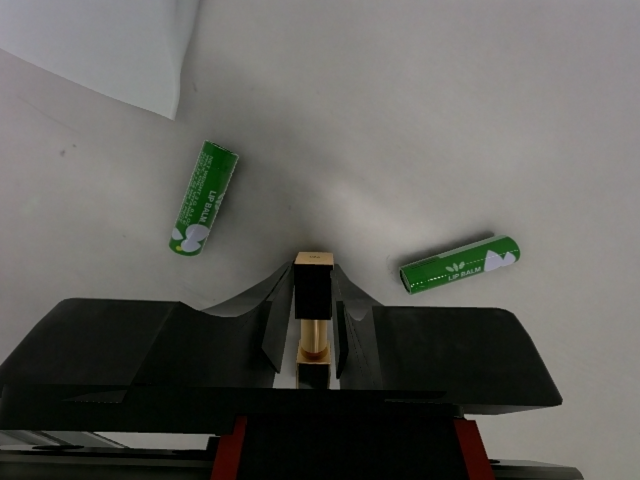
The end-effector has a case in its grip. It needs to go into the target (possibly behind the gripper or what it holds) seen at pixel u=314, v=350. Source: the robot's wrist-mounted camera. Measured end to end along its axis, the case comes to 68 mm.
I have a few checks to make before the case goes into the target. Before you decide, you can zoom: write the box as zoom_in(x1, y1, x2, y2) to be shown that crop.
zoom_in(230, 250, 370, 390)
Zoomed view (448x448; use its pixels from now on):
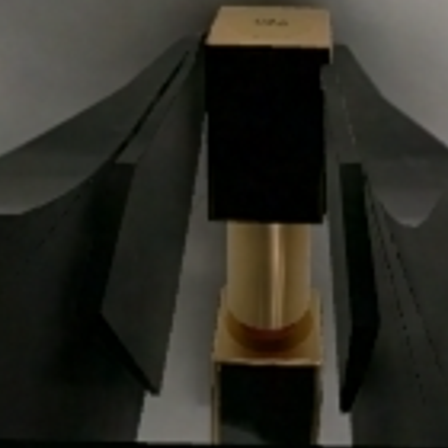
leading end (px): (268, 321)
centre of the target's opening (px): (269, 320)
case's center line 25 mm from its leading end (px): (269, 219)
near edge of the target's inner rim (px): (268, 353)
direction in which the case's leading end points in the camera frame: [-0.02, 0.97, 0.25]
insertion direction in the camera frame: [-0.03, 0.97, 0.23]
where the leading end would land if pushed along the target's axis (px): (268, 325)
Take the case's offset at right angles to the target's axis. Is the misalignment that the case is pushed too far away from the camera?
No
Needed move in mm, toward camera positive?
-1.6 mm
